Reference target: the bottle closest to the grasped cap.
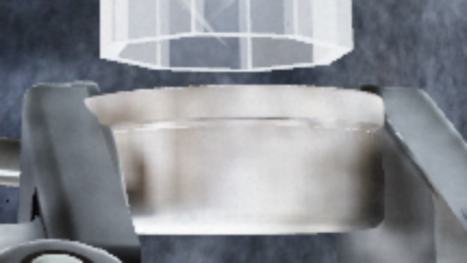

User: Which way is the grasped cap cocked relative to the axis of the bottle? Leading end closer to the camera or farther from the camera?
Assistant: closer

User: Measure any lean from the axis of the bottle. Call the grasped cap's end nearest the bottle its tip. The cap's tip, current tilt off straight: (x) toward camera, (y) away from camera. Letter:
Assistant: x

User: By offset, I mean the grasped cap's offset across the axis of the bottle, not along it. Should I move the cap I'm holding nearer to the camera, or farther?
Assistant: I should move it nearer.
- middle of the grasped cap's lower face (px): (227, 101)
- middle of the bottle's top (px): (223, 53)
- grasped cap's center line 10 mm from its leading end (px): (232, 208)
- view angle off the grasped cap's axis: 84 degrees
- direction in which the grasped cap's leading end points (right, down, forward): [0.00, -0.97, 0.24]
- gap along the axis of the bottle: 0.0035 m
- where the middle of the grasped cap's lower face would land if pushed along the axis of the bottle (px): (227, 65)
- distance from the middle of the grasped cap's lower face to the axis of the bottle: 0.0070 m
